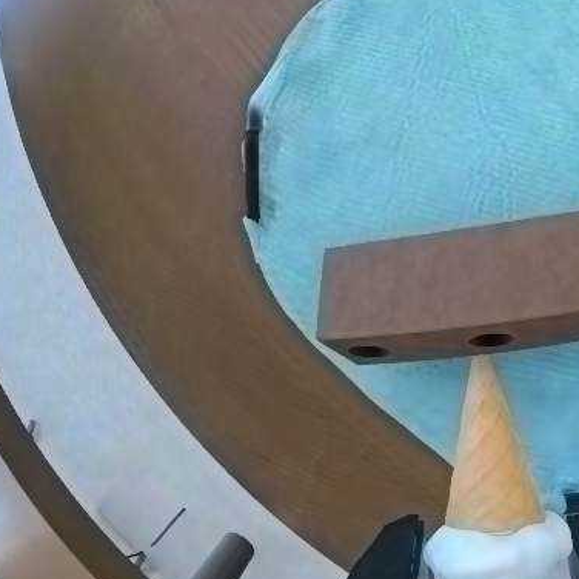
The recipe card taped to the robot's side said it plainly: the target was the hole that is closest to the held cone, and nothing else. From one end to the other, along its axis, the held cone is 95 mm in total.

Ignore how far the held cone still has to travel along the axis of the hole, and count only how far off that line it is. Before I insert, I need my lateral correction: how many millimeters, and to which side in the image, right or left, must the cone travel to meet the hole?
3.8 mm, right

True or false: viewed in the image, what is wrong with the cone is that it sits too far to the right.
False

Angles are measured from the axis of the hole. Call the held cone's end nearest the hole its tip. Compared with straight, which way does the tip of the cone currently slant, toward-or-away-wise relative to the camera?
Toward the camera

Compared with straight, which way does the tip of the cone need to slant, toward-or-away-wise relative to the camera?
Away from the camera

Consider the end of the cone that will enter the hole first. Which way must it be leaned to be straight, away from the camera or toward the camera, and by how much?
Away from the camera, 2°
